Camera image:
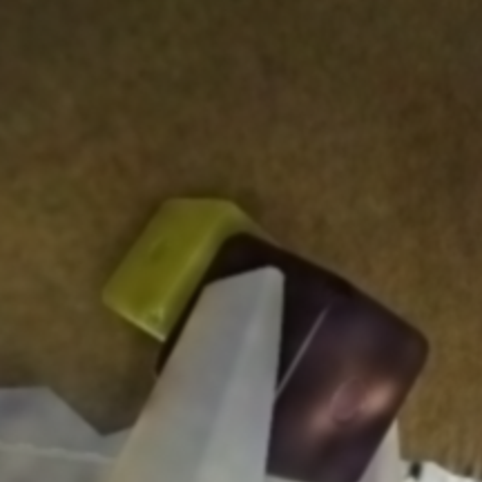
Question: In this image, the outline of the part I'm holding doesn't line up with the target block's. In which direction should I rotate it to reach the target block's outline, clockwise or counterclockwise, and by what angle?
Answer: Clockwise, 9°.
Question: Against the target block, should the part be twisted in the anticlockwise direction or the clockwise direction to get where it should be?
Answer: clockwise
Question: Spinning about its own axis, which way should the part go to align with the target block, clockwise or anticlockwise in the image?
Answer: It should go clockwise.
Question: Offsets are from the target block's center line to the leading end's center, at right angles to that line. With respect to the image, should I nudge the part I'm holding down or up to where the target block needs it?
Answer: up
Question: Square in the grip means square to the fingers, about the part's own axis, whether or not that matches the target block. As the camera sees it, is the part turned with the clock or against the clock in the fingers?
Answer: against
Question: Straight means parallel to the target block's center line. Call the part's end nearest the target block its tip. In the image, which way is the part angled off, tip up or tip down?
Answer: Tip up
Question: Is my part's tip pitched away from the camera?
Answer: No.
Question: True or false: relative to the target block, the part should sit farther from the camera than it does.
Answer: True
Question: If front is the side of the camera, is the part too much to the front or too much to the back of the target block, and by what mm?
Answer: Too much to the front, 2.1 mm.
